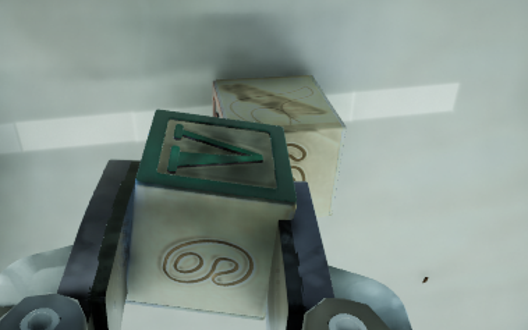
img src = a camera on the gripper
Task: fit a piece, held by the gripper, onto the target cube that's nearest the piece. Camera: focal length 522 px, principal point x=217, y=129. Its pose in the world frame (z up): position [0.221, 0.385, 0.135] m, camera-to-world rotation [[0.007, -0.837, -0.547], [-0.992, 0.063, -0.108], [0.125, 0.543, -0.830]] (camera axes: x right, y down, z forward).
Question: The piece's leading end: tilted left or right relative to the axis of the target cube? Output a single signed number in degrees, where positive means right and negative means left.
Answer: +7

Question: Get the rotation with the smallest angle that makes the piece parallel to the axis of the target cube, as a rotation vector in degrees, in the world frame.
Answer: [9, -6, 0]

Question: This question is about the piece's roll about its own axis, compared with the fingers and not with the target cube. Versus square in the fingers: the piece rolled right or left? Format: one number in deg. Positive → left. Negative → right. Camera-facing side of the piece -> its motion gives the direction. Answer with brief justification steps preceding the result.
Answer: Across its leading end, its midline runs from x=149, y=163 to x=269, y=181
Square in the fingers, that would run from x=148, y=170 to x=271, y=174
So it's rolled about 8° right
So: -8

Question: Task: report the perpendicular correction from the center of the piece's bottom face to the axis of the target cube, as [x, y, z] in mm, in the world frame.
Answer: [-7.6, -20.0, 0.0]

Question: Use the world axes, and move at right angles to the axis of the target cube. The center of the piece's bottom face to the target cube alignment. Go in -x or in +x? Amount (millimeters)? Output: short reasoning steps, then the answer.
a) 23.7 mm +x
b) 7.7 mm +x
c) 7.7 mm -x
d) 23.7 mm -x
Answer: Move right ≈ 17.4 mm, along [0.25, -0.97, 0.00]
Move away from the camera ≈ 12.4 mm, along [-0.97, -0.25, 0.00]
x: 17.4 × 0.25 + 12.4 × -0.97 = -7.7 mm
So: c

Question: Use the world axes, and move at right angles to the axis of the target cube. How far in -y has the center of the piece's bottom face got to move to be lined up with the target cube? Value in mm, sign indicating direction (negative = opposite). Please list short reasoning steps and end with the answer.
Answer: Move right ≈ 17.4 mm, along [0.25, -0.97, 0.00]
Move away from the camera ≈ 12.4 mm, along [-0.97, -0.25, 0.00]
y: 17.4 × -0.97 + 12.4 × -0.25 = -20.0 mm
So: +20.0

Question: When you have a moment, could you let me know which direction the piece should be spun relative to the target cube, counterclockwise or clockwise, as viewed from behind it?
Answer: Counterclockwise

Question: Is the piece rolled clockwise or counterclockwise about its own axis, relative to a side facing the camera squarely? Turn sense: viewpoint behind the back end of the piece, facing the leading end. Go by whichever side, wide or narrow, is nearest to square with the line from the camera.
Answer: clockwise

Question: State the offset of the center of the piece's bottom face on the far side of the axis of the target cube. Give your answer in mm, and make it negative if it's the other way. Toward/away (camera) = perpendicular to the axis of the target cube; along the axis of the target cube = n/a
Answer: -12.4

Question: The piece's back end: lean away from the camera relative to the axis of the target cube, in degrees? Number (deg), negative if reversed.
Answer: -8

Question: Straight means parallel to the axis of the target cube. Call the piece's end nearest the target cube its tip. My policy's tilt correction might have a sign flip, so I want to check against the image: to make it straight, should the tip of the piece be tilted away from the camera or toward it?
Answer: The tip should be tilted toward the camera.

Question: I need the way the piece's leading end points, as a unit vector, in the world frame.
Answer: [-0.10, -0.16, -0.98]
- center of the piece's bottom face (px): x=209, y=172
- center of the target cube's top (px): x=283, y=178
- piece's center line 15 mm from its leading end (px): x=206, y=209
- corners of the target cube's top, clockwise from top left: x=227, y=133, x=348, y=126, x=332, y=217, x=225, y=226
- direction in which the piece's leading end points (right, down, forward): [0.03, -0.46, 0.89]
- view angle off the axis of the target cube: 41 deg
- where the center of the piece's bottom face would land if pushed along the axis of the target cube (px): x=207, y=160
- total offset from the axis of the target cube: 21.4 mm
